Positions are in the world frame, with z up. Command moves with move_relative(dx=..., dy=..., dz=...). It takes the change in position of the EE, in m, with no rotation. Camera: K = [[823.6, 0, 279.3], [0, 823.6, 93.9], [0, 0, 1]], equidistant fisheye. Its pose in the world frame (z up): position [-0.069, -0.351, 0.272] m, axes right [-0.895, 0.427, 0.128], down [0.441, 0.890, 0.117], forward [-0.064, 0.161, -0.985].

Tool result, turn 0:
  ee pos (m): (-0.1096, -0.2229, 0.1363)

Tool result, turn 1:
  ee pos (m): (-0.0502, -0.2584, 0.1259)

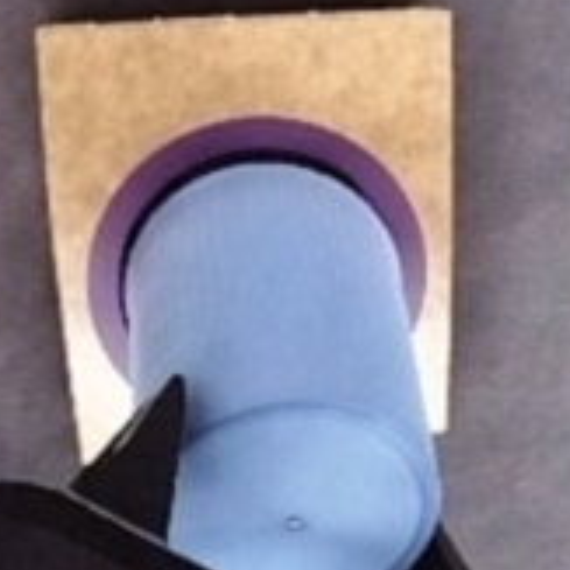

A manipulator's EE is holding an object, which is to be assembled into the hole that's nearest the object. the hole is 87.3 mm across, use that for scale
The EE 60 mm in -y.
move_relative(dx=0.0000, dy=-0.0600, dz=0.0000)

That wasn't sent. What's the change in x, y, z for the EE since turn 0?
(0.0594, -0.0355, -0.0104)

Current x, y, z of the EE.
(-0.0502, -0.2584, 0.1259)
